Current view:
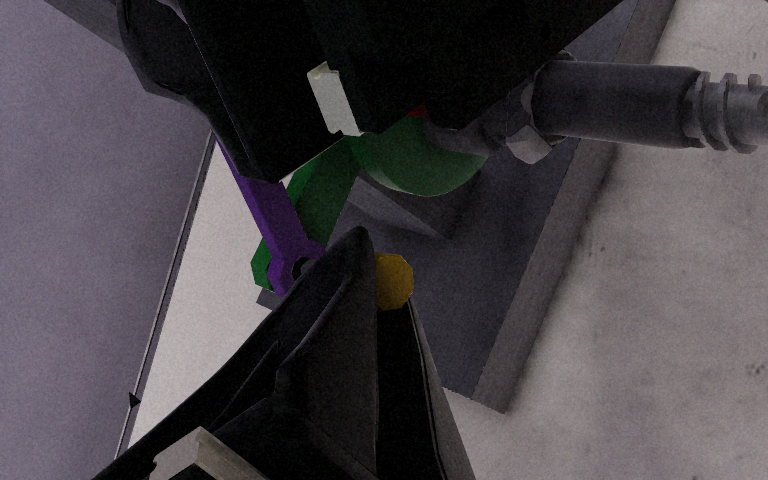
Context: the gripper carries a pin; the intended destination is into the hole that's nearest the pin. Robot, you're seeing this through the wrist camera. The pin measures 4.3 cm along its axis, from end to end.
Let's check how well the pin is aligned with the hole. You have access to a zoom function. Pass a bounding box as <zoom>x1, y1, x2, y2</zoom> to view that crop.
<zoom>230, 210, 330, 310</zoom>
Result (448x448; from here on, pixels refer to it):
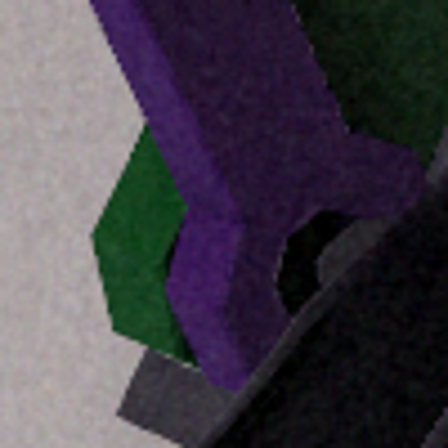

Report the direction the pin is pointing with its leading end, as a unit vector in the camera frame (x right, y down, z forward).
[-0.56, -0.04, 0.83]

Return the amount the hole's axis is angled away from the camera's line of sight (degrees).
41°

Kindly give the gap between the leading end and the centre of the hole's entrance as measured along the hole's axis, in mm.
4.0 mm

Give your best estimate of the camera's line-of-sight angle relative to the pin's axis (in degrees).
29°

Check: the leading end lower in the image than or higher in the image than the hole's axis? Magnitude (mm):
Higher, 0.4 mm

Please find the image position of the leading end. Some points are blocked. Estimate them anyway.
(334, 266)

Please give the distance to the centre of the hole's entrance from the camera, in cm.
22.9 cm

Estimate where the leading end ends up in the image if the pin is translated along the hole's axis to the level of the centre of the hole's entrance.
(295, 253)

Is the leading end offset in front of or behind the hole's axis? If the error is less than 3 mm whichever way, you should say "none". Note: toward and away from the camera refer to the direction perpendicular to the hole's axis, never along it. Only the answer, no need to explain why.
In front

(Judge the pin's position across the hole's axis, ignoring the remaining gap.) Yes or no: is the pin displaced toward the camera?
Yes

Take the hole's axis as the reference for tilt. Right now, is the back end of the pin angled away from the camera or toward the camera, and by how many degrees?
Toward the camera, 13 degrees

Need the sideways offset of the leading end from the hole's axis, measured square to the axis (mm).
4.1 mm
